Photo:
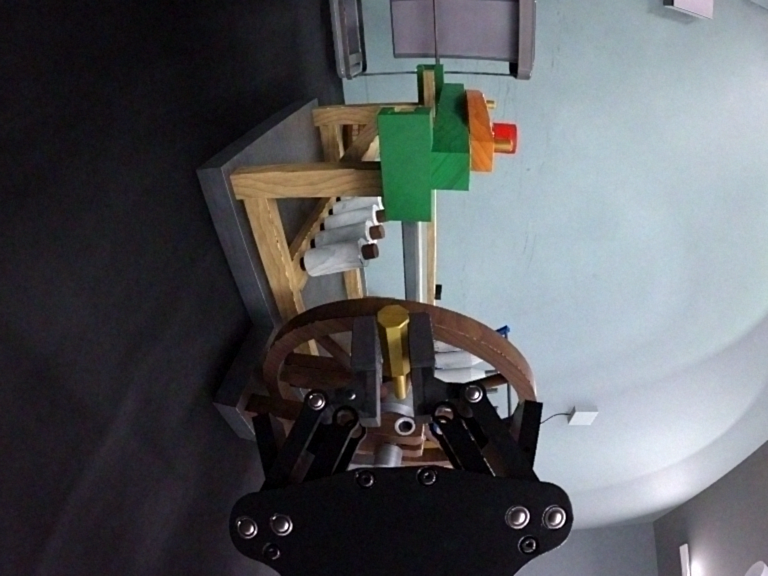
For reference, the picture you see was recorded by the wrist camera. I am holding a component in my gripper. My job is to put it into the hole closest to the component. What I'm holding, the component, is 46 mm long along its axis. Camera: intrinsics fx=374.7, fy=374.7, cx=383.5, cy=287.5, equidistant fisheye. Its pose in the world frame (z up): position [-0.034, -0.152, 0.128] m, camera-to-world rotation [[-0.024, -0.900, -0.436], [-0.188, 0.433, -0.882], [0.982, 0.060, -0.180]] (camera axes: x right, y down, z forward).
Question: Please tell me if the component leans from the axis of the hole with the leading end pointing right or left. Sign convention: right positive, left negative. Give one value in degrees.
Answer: -1

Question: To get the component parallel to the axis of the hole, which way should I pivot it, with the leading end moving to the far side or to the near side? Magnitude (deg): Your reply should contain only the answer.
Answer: 1° to the near side

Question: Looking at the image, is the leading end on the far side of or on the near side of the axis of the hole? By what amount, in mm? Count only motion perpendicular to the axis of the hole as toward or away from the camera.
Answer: 2 mm to the far side

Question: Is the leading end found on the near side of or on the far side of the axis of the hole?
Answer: far side

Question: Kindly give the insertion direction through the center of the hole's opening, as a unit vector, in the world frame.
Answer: [-0.97, -0.26, 0.03]

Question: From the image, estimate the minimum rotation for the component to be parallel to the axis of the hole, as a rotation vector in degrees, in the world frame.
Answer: [0, 1, -1]
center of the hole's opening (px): (405, 426)
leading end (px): (400, 395)
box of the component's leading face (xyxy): [394, 390, 406, 400]
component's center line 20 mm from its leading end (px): (397, 365)
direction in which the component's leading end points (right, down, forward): [0.09, 0.75, 0.65]
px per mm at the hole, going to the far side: 1.9
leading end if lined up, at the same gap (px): (401, 400)
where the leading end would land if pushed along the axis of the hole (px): (404, 421)
